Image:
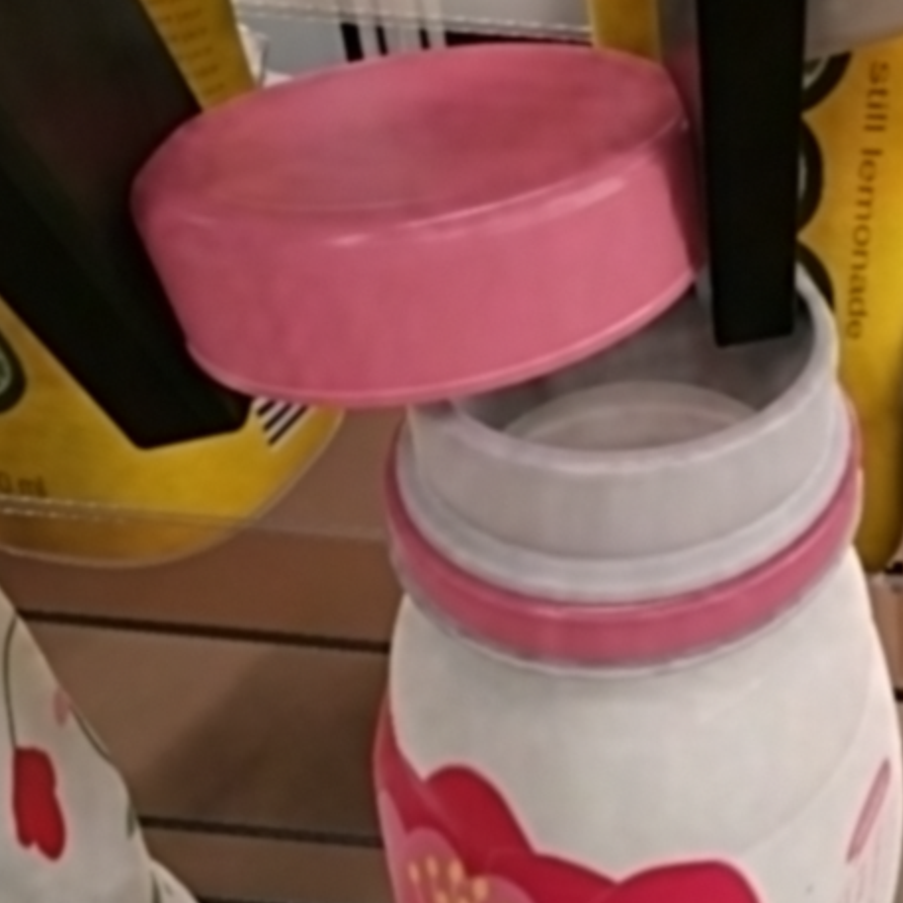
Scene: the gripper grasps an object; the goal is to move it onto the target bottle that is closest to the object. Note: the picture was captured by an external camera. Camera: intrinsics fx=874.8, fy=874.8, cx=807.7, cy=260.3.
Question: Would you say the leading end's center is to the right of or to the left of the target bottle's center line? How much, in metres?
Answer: left, 0.0121 m
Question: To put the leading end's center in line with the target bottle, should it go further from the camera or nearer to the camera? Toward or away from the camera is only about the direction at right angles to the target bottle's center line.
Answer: nearer
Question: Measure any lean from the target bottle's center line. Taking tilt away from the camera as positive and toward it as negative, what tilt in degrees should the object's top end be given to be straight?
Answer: -2°
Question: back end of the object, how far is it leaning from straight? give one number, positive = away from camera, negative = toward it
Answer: +2°
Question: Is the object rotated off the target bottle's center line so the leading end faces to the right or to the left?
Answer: right
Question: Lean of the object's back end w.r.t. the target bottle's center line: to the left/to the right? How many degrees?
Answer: left, 5°
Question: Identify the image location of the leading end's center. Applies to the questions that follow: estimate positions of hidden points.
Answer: (468, 252)
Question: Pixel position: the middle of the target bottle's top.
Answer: (628, 321)
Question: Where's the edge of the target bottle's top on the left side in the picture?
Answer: (398, 346)
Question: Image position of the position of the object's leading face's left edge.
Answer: (194, 296)
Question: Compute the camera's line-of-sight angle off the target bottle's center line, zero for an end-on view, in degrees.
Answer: 56°
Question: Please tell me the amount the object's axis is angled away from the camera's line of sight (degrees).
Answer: 63°
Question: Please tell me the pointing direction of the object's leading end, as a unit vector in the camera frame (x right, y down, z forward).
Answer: [0.03, 0.87, 0.50]
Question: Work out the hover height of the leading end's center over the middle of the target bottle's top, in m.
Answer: 0.0038 m
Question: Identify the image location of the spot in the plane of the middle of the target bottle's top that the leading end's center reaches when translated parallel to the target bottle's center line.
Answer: (474, 291)
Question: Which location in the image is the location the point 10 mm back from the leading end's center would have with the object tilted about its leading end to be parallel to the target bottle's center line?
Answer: (451, 139)
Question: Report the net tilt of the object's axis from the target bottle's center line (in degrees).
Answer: 6°
